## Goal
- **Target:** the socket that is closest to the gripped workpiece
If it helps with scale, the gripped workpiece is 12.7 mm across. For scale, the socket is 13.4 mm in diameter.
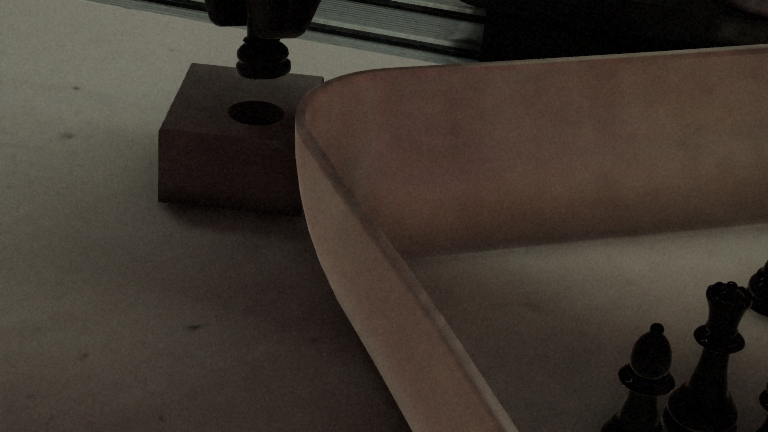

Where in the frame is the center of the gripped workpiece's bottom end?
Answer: (263, 71)
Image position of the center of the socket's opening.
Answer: (256, 112)
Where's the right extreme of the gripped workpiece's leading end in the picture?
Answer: (291, 70)
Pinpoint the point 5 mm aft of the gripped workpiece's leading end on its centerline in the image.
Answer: (262, 51)
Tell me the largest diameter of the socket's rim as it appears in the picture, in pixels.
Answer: 57 px
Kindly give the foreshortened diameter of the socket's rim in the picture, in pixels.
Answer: 25 px
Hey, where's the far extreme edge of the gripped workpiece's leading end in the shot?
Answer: (264, 63)
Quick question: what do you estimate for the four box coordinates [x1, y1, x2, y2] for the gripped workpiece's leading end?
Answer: [236, 63, 291, 80]
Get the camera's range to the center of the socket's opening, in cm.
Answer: 33.8 cm
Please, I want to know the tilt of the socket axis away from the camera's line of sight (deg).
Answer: 65°
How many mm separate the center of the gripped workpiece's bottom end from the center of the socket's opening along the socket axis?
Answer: 10 mm
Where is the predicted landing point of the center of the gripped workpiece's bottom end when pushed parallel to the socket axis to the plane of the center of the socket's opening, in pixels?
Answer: (262, 110)
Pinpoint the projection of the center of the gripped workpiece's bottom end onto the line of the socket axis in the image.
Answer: (257, 74)
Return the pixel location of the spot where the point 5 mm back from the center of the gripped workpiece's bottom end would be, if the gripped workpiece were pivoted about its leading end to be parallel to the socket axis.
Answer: (264, 51)
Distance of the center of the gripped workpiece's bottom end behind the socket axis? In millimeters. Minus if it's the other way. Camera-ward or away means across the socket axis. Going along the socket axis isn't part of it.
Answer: 2
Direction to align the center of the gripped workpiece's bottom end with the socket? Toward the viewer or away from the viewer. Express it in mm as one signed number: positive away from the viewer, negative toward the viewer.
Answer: -2
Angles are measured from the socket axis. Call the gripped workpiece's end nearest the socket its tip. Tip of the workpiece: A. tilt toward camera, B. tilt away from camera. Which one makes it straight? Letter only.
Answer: B
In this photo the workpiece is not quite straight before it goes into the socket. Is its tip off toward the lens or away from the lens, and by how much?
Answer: Toward the lens, 5°
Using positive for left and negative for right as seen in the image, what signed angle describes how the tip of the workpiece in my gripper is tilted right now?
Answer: -6°
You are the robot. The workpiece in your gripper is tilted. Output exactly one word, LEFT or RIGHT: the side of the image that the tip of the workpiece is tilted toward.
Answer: RIGHT
